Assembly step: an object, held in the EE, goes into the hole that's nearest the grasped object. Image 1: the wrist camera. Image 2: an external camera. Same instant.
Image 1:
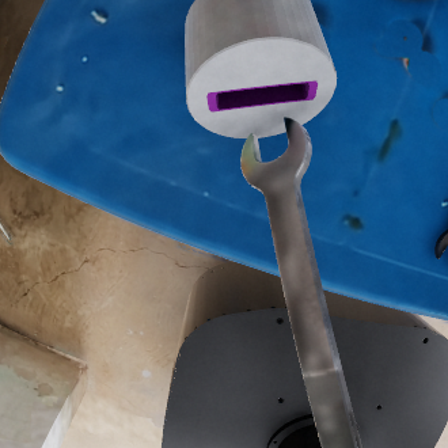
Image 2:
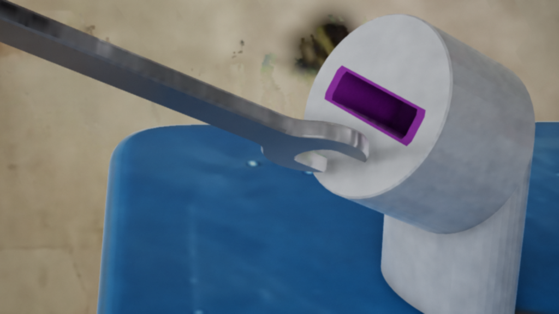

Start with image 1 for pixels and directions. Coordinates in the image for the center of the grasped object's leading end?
(269, 126)
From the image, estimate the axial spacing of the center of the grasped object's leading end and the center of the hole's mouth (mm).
1.7 mm
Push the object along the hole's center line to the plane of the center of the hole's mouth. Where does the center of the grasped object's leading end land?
(269, 122)
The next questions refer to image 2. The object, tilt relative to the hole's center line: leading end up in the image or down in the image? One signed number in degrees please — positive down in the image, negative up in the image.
-1
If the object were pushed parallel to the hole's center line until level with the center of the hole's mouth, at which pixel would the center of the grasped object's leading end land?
(350, 161)
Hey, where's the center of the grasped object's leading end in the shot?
(346, 159)
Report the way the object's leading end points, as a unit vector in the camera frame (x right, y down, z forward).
[0.71, 0.27, 0.65]
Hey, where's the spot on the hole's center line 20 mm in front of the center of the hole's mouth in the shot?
(323, 80)
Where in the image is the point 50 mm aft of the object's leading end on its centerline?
(208, 104)
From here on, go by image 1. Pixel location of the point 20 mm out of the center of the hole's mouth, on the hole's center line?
(272, 144)
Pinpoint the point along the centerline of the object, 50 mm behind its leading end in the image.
(295, 255)
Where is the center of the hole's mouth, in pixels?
(263, 96)
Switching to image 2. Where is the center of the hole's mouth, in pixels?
(373, 104)
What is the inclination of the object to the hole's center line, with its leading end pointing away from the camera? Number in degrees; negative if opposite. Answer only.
-1
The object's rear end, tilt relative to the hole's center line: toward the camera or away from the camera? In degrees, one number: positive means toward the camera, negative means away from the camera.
-1
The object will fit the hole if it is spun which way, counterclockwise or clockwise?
clockwise
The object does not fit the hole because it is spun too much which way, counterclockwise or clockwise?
counterclockwise
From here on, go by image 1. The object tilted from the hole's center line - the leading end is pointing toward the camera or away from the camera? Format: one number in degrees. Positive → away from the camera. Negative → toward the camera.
-1
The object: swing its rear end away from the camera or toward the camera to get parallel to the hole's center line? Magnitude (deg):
toward, 1°
